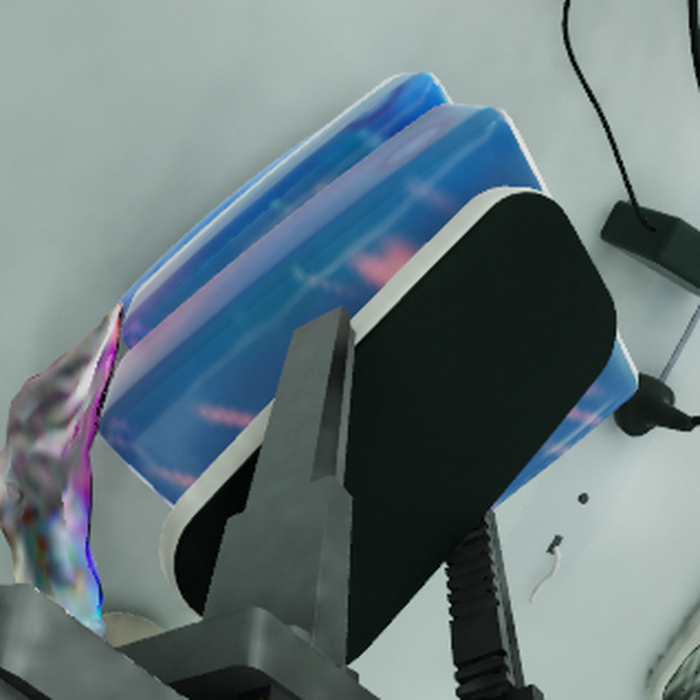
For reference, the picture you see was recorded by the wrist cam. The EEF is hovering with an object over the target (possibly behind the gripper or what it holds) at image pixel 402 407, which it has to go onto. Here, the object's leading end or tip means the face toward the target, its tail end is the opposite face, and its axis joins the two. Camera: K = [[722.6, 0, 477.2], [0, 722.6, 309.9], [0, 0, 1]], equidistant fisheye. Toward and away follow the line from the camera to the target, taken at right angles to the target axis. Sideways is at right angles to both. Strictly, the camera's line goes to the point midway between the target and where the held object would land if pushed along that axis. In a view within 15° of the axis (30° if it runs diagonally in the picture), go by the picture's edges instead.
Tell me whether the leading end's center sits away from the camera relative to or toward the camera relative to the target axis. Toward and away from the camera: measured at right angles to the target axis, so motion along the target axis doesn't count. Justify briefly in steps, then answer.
Leading end at [398, 424], target at [402, 407]
Gap along the axis ≈ 20.2 mm
Pushed straight on, it lands at [381, 391]
Its miss has a component of 23.8 px toward the camera
Scale that way ≈ 3.35 px/mm
Offset = 23.8 / 3.35 = 7.1 mm
Answer: Toward
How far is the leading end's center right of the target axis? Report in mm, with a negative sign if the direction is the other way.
-2.9
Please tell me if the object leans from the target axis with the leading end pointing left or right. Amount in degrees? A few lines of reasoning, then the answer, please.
Leading end at [398, 424]
10 mm back along its center line: [420, 436]
If it were straight, that would be at [408, 442]
The difference has a component of 13.4 px right
At about 4.37 px/mm, that's 13.4 / 4.37 = 3.1 mm
Its tail end leans asin(3.1 / 10) = 18° that way, so its leading end points left
Answer: 18° left
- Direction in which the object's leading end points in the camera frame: [-0.59, -0.16, 0.79]
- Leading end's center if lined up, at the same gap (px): [421, 440]
